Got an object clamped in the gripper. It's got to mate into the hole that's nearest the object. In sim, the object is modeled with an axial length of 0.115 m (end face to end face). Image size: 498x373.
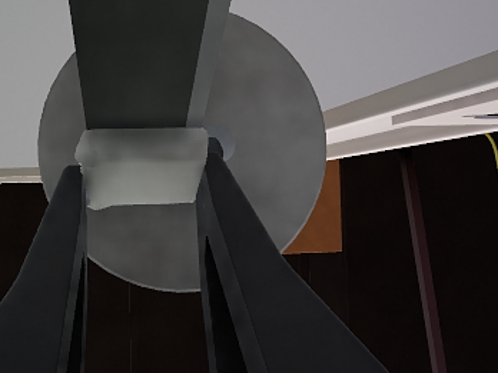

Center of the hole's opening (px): (183, 146)
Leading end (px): (142, 194)
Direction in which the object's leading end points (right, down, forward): [-0.06, 0.32, 0.94]
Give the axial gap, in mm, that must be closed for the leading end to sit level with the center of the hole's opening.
Can't tell exactly when looking along the axis: roughly 21 to 40 mm. A side view would settle it.
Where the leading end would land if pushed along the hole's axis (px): (144, 196)
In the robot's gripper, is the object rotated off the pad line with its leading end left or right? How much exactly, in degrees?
0°
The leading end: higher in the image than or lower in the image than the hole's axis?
Lower
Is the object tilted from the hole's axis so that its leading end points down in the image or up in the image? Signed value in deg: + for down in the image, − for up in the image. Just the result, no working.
16
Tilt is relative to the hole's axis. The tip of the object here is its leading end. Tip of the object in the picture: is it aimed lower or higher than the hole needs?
lower
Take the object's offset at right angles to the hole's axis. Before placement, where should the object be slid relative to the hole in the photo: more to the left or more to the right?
It should be slid more to the right.
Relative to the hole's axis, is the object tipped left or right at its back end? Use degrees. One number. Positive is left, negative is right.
-2
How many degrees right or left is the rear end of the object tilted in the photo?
2° right.
